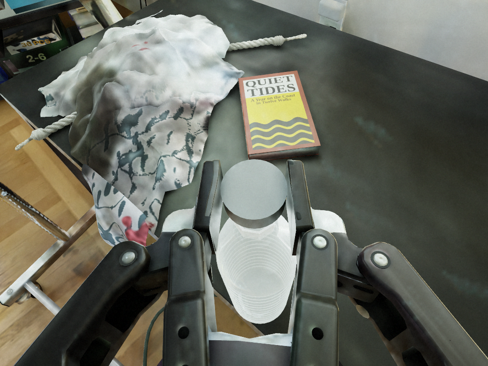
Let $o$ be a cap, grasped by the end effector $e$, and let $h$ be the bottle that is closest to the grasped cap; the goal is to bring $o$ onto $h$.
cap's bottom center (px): [254, 199]
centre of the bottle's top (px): [255, 213]
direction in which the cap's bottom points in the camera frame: [0.05, 0.46, 0.89]
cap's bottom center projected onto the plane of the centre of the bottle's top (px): [255, 222]
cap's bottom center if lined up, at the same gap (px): [253, 189]

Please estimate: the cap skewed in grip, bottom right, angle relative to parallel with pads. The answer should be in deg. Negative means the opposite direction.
0

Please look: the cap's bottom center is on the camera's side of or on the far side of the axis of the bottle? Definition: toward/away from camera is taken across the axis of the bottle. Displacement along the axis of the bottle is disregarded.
camera's side

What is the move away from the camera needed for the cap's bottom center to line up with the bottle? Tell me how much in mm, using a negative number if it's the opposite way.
5.6
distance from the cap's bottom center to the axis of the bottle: 5.6 mm
